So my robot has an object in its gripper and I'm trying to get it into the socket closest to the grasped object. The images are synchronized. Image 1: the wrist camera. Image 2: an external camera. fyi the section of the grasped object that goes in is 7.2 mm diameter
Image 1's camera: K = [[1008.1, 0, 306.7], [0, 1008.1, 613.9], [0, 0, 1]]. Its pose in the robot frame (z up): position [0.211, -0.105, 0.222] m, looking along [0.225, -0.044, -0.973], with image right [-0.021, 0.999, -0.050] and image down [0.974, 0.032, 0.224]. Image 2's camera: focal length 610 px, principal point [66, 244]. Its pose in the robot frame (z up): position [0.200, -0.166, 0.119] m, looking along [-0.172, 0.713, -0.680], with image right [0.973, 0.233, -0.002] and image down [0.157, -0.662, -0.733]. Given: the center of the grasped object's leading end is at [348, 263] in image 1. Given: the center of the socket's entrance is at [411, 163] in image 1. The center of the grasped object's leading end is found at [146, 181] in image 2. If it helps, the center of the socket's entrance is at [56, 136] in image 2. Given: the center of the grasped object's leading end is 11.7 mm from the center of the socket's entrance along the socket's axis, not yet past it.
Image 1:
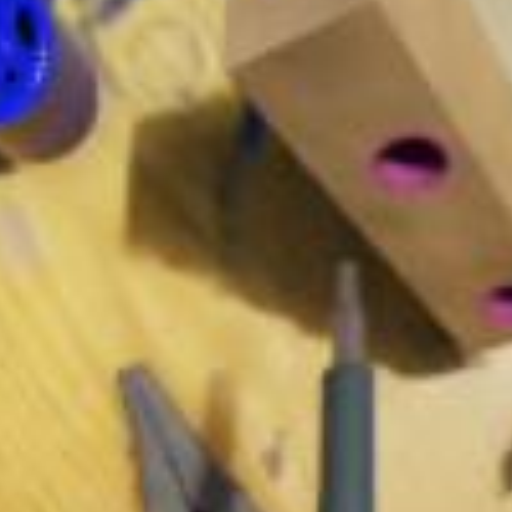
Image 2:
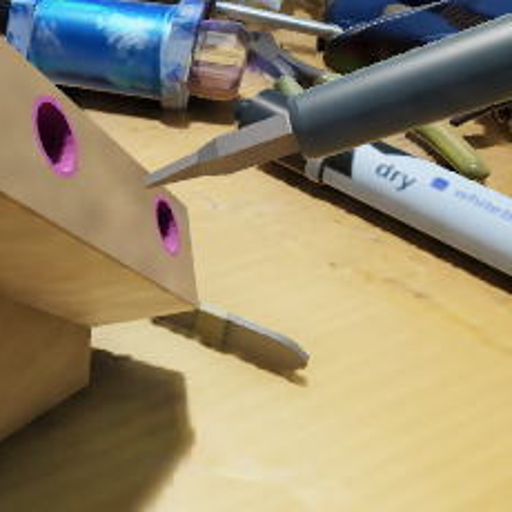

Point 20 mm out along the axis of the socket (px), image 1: [409, 292]
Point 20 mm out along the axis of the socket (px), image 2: [201, 84]
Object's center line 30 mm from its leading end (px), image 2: [430, 84]
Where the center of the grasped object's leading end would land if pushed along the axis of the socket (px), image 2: [62, 206]
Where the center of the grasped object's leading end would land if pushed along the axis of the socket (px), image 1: [351, 191]

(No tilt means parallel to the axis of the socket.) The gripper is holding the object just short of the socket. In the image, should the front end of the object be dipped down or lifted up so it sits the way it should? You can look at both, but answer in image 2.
up

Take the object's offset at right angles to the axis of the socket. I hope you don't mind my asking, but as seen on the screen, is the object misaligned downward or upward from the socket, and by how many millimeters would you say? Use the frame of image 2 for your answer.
Downward, 8.8 mm

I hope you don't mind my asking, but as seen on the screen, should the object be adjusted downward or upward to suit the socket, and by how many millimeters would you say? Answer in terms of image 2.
Upward, 8.8 mm

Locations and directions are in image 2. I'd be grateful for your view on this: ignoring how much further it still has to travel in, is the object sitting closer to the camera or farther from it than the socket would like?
closer

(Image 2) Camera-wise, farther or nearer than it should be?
Nearer

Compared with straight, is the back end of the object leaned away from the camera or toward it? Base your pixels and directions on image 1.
Toward the camera

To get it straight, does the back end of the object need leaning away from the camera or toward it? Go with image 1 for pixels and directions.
Away from the camera
